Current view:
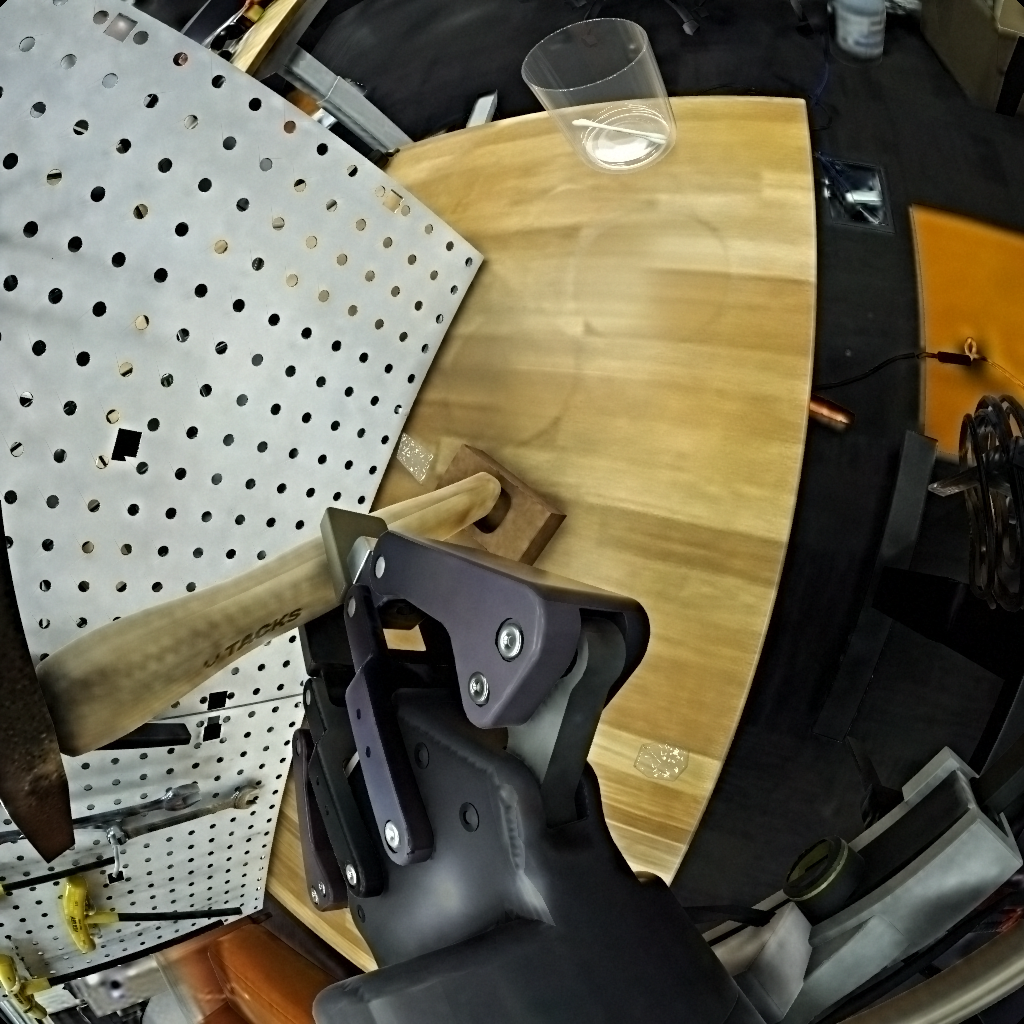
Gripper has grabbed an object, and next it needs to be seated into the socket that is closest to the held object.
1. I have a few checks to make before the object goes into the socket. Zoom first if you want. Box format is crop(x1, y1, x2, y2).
crop(350, 350, 590, 590)
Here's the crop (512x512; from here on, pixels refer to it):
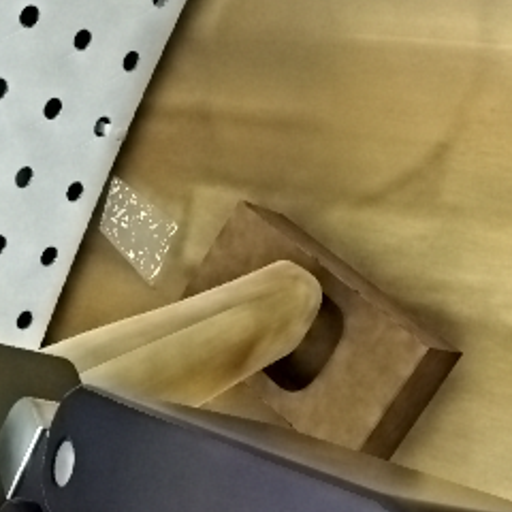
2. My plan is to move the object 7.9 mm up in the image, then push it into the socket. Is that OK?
Not yet. That move goes the wrong way. Tilt the object's back end 13° up in the image and 13° away from the camera, pivoting on its leading end. Move the object 7.9 mm down in the image. Then guide it straight in.
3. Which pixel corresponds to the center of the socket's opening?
(300, 339)
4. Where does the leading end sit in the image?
(282, 308)
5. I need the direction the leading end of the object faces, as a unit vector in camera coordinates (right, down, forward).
[0.28, -0.19, 0.94]
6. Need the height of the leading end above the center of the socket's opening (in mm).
12.2 mm
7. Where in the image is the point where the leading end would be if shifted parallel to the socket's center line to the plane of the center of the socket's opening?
(304, 312)
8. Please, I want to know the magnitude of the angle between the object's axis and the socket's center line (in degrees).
19°
